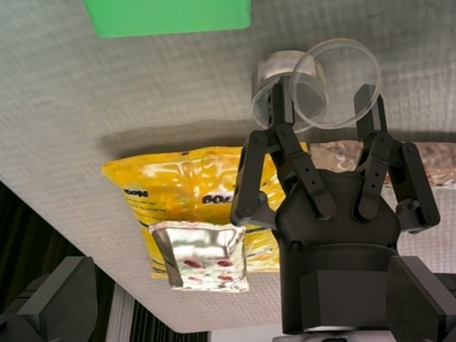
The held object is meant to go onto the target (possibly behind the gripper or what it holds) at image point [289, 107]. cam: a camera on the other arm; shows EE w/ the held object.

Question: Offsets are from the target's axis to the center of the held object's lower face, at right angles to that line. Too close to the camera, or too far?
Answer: Too close.
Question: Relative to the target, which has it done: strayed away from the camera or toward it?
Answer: toward
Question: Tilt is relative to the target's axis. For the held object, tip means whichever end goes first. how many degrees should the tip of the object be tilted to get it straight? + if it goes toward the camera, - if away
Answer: +19°
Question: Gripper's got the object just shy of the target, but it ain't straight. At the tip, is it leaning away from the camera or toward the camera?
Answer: Away
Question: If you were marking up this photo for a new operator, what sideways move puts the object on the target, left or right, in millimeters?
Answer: Left, 33.1 mm
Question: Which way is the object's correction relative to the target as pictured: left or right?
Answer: Left
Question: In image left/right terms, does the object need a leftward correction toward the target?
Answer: Yes
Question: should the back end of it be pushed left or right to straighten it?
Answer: left
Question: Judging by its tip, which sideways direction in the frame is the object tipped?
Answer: Left
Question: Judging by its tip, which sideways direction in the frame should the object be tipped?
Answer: Right
